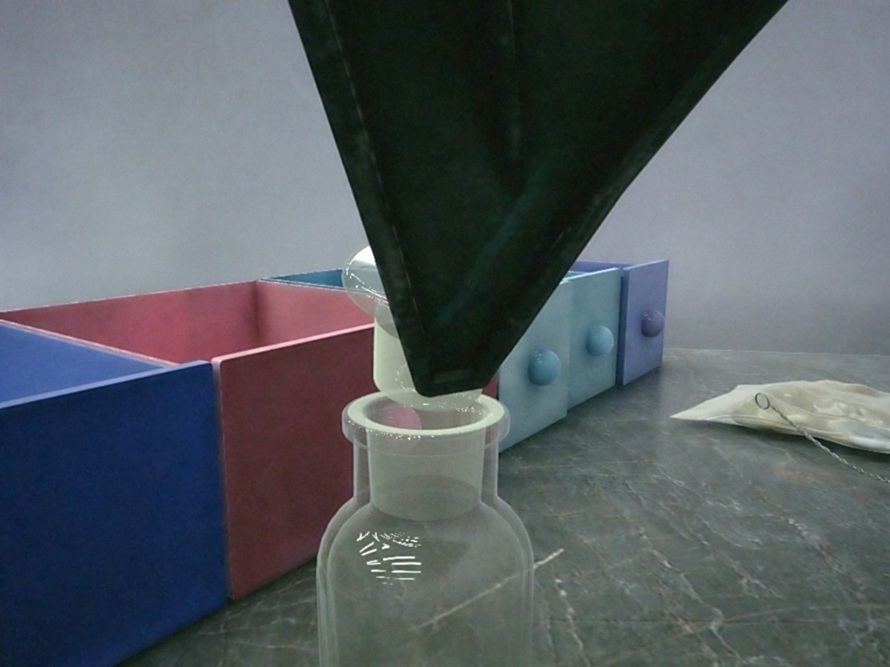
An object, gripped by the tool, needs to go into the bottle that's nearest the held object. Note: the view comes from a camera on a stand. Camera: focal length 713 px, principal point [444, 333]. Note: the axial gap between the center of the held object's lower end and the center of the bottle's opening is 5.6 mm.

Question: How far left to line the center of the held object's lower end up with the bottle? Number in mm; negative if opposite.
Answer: 0
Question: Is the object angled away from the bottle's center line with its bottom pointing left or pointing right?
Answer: left
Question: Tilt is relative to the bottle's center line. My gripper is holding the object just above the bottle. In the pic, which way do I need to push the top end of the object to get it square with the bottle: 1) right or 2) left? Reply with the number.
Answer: 2
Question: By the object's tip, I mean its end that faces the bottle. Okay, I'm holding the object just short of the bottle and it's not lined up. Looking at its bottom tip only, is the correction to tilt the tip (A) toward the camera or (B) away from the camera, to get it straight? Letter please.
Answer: A
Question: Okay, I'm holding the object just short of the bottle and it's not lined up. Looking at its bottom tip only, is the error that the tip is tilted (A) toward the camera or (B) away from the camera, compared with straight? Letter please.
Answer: B
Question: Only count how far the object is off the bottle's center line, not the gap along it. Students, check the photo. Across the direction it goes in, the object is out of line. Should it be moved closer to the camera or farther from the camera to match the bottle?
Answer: Closer
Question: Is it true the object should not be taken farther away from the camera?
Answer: Yes
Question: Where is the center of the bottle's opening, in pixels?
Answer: [426, 409]
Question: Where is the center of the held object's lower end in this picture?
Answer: [428, 379]
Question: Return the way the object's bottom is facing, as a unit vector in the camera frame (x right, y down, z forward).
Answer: [-0.14, 0.87, 0.47]
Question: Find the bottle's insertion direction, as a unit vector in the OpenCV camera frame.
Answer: [-0.01, 0.98, 0.20]
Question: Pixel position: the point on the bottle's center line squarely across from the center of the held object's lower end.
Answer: [426, 382]
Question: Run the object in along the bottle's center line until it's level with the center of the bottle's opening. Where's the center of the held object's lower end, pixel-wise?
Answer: [428, 406]
